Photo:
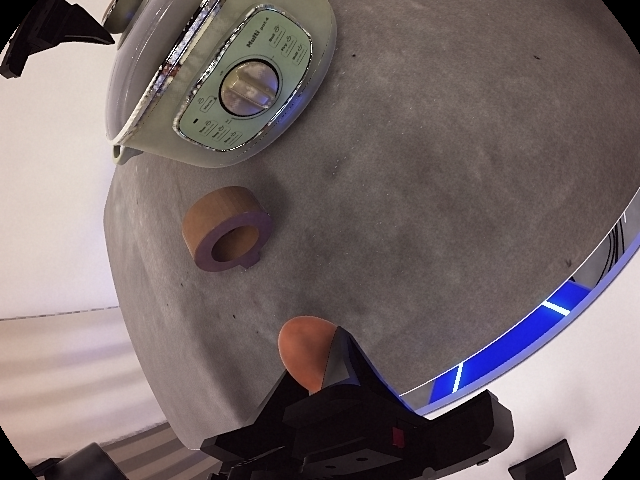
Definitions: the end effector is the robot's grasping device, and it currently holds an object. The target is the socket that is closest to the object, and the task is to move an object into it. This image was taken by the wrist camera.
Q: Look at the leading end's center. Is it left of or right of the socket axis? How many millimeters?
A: 0.3 mm left

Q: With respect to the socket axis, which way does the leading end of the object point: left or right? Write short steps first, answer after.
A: Leading end at [285, 323]
30 mm back along its center line: [320, 356]
If it were straight, that would be at [313, 361]
The difference has a component of 8.5 px right
At about 1.6 px/mm, that's 8.5 / 1.6 = 5.3 mm
Its back end leans asin(5.3 / 30) = 10° that way, so its leading end points left
Answer: Left

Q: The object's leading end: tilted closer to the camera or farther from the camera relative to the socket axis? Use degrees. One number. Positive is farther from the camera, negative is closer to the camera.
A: 1

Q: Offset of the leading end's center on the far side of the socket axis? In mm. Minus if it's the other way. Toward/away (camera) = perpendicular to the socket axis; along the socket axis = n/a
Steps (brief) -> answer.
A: Leading end at [285, 323], socket at [235, 244]
Gap along the axis ≈ 79.2 mm
Pushed straight in, it lands at [228, 233]
Its miss has a component of 13.2 px closer to the camera
Scale that way ≈ 0.67 px/mm
Offset = 13.2 / 0.67 = 19.7 mm
Answer: -19.7
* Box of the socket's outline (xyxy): [211, 225, 258, 262]
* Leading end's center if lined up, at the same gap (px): [289, 326]
